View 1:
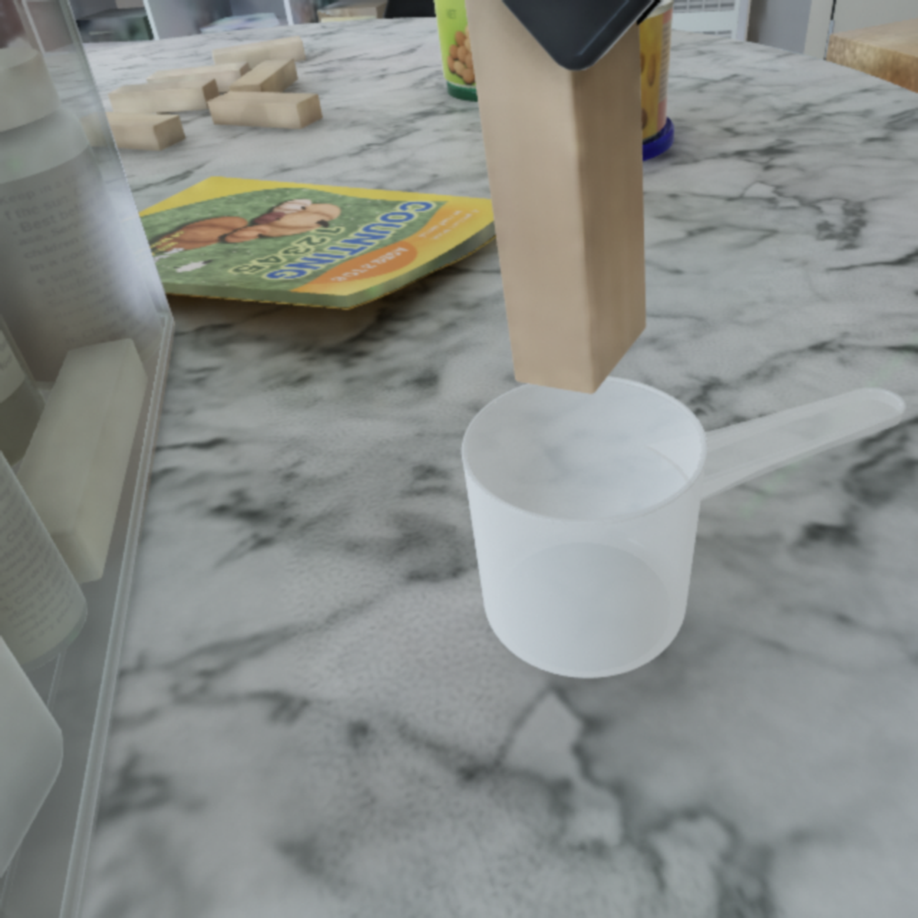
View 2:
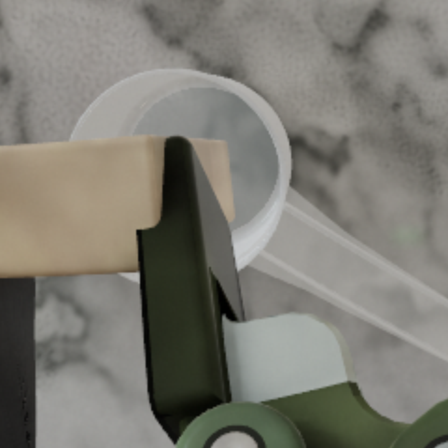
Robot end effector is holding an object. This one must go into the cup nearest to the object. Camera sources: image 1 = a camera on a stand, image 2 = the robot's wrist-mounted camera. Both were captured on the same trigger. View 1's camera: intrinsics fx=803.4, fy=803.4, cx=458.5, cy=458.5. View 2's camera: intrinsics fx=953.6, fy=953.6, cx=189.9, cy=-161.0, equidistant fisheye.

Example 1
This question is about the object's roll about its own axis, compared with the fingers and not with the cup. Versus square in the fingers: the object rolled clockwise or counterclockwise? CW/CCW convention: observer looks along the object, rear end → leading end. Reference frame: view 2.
clockwise
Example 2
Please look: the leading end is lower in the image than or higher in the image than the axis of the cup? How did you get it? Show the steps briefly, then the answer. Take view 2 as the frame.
Leading end at (166,186), cup at (172,180)
Gap along the axis ≈ 18.0 mm
Pushed straight in, it lands at (180,177)
Its miss has a component of 3.1 px up in the image
Scale that way ≈ 4.73 px/mm
Offset = 3.1 / 4.73 = 0.7 mm
Final answer: higher
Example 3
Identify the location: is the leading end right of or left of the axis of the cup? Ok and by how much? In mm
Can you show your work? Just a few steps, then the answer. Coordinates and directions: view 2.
Leading end at (166,186), cup at (172,180)
Gap along the axis ≈ 18.0 mm
Pushed straight in, it lands at (180,177)
Its miss has a component of 8.4 px right
Scale that way ≈ 4.8 px/mm
Offset = 8.4 / 4.8 = 1.8 mm
Final answer: right, 1.8 mm
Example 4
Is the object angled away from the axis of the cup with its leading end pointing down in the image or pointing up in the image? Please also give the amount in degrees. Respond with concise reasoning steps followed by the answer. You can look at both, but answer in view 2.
Leading end at (166,186)
50 mm back along its center line: (103,199)
If it were straight, that would be at (103,223)
The difference has a component of 23.7 px up in the image
At about 7.07 px/mm, that's 23.7 / 7.07 = 3.4 mm
Its rear end leans asin(3.4 / 50) = 4° that way, so its leading end points down in the image
Final answer: down, 4 degrees
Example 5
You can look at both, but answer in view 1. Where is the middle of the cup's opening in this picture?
(581,439)
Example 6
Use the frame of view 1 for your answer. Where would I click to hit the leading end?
(582,355)
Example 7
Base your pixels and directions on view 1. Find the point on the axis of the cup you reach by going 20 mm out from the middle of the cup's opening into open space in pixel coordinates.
(580,350)
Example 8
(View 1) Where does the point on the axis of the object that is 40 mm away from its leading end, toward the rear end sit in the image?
(565,127)
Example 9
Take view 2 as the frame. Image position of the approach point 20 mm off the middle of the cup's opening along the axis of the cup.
(154,190)
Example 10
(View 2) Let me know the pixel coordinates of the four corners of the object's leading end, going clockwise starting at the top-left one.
(98,152), (227,139), (235,220), (105,231)
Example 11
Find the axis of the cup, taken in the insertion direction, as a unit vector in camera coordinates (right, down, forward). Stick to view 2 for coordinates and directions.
[0.15, 0.25, 0.96]
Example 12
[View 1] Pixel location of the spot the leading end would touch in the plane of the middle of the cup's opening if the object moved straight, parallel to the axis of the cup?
(583,434)
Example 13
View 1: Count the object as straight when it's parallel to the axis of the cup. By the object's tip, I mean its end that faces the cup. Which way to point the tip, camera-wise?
Away from the camera.
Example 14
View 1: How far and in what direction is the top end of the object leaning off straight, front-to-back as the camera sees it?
2° away from the camera
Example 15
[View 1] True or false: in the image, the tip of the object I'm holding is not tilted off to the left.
True
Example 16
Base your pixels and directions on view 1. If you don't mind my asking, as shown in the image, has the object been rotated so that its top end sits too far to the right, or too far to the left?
Its top end sits 3° too far to the left.
